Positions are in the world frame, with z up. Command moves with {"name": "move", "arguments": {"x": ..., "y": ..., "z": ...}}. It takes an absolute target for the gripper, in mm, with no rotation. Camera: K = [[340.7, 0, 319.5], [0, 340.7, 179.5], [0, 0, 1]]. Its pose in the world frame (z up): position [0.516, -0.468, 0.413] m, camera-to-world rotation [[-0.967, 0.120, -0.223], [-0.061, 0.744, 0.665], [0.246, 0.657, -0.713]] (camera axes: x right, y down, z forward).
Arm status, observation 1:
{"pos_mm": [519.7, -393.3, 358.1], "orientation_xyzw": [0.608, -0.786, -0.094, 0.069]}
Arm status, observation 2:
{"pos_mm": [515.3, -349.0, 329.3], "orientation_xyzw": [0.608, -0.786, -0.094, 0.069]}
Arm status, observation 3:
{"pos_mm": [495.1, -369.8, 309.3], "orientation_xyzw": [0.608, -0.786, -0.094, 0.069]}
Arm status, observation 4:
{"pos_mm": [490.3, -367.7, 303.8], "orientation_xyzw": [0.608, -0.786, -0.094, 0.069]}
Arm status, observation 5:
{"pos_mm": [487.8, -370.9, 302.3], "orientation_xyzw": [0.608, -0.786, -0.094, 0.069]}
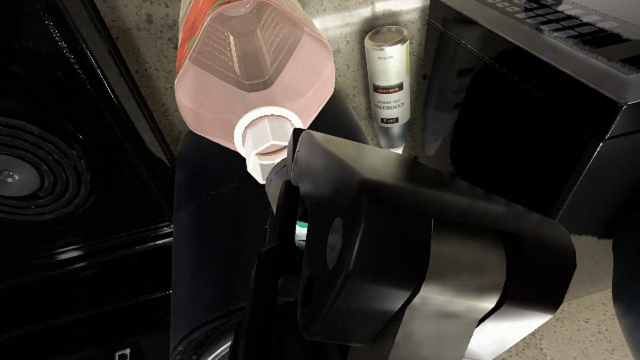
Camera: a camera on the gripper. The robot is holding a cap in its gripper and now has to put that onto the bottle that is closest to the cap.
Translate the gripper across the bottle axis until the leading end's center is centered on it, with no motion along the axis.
{"name": "move", "arguments": {"x": 496.9, "y": -373.4, "z": 302.3}}
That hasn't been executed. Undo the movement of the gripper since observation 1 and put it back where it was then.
{"name": "move", "arguments": {"x": 519.7, "y": -393.3, "z": 358.1}}
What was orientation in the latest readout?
[0.608, -0.786, -0.094, 0.069]
